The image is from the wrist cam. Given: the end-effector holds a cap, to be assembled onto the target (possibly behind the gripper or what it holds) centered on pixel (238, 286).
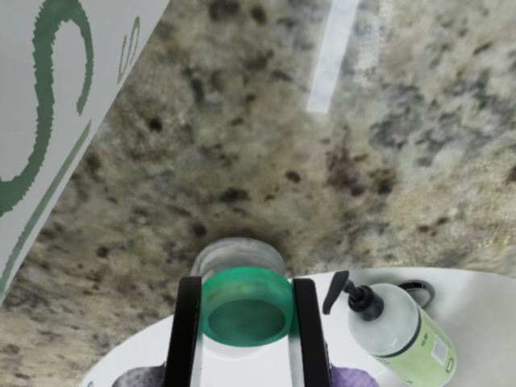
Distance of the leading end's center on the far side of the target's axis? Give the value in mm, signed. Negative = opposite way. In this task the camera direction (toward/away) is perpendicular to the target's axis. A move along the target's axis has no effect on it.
-1.9
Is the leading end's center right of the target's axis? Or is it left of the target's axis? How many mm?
2.8 mm right
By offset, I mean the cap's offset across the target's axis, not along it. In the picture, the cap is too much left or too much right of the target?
Too much right
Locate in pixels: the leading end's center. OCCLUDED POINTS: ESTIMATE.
[246, 297]
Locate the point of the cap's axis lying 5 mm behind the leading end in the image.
[246, 310]
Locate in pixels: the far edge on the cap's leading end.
[246, 323]
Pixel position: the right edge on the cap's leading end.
[294, 297]
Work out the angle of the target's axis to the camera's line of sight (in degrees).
53
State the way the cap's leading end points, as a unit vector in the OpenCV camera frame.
[-0.03, -0.64, 0.77]
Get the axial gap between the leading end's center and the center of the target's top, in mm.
5.5
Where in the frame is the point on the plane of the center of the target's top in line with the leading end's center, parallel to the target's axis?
[246, 283]
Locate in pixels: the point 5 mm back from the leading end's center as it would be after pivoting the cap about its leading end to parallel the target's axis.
[246, 310]
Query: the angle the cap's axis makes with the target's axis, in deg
1
